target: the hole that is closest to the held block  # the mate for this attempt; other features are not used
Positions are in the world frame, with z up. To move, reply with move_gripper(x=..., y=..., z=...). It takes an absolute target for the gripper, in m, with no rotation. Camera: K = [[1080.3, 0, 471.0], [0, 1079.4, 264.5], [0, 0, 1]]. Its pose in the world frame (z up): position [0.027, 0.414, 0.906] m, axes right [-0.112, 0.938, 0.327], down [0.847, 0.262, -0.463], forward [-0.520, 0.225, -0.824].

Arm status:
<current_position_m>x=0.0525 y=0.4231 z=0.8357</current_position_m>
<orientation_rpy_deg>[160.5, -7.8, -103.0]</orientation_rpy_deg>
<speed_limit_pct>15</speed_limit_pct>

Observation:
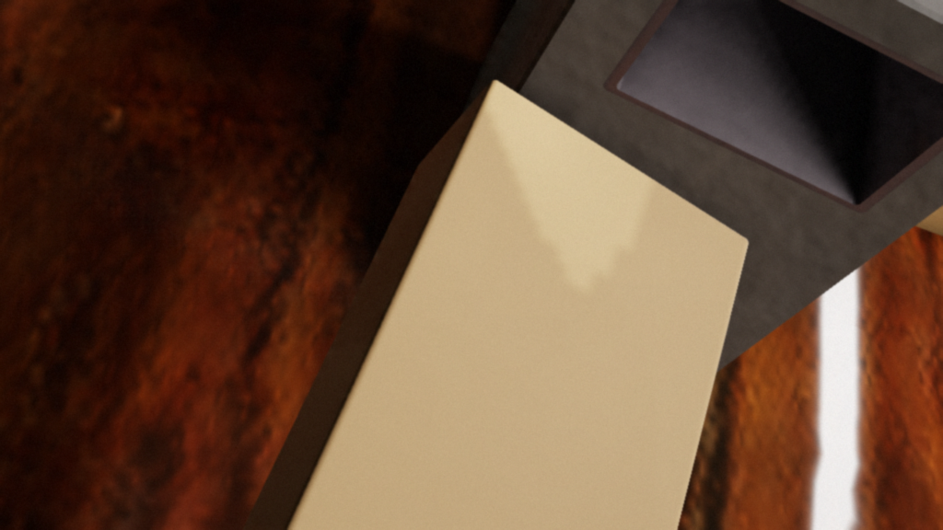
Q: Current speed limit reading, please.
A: 15%

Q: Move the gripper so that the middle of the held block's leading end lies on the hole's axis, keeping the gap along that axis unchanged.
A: move_gripper(x=0.0551, y=0.4375, z=0.8406)
